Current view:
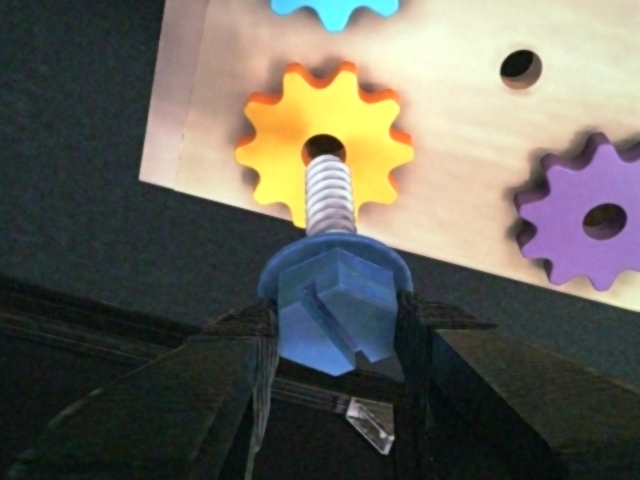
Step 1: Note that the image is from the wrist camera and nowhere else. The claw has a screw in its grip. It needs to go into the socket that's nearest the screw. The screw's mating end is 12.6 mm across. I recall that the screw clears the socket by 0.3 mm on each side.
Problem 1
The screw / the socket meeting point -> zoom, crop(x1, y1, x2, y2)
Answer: crop(210, 50, 470, 310)
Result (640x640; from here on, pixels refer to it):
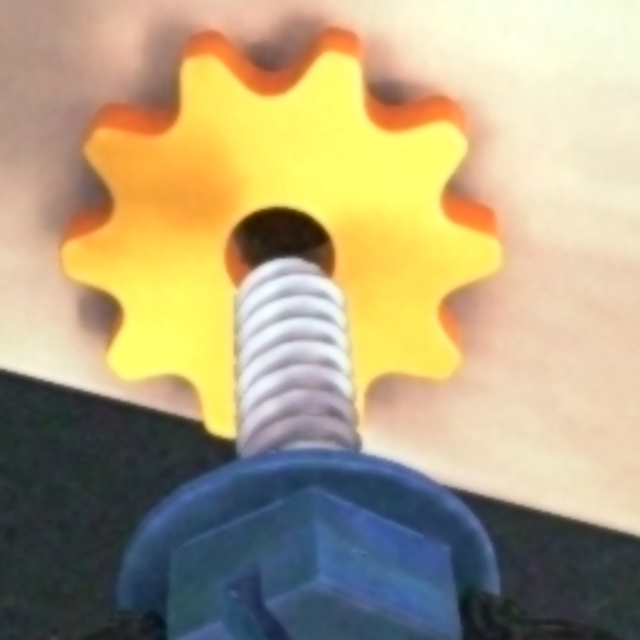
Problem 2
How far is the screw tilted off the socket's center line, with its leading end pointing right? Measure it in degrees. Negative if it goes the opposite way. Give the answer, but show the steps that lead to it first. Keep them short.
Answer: Leading end at [283, 298]
50 mm back along its center line: [301, 622]
If it were straight, that would be at [260, 556]
The difference has a component of 48.1 px right
At about 11.56 px/mm, that's 48.1 / 11.56 = 4.2 mm
Its rear end leans asin(4.2 / 50) = 5° that way, so its leading end points left
Answer: -5
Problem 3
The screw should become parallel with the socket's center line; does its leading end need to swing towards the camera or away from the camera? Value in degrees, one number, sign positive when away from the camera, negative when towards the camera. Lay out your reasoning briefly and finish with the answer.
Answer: If it were straight, the screw would be seen about 26° from end-on
It's seen about 35° from end-on
Its rear end leans 35 - 26 = 9° away from the camera, so its leading end points towards the camera
Answer: 9
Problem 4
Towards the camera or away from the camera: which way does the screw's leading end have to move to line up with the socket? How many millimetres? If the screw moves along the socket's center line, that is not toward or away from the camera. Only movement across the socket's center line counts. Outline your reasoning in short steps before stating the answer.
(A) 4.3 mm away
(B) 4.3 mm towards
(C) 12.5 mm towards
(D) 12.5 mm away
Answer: Leading end at [283, 298], socket at [279, 259]
Gap along the axis ≈ 19.4 mm
Pushed straight in, it lands at [290, 226]
Its miss has a component of 32.9 px towards the camera
Scale that way ≈ 7.61 px/mm
Offset = 32.9 / 7.61 = 4.3 mm
Answer: A
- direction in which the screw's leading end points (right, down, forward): [-0.03, -0.65, 0.76]
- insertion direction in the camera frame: [0.05, -0.53, 0.85]
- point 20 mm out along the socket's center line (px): [271, 334]
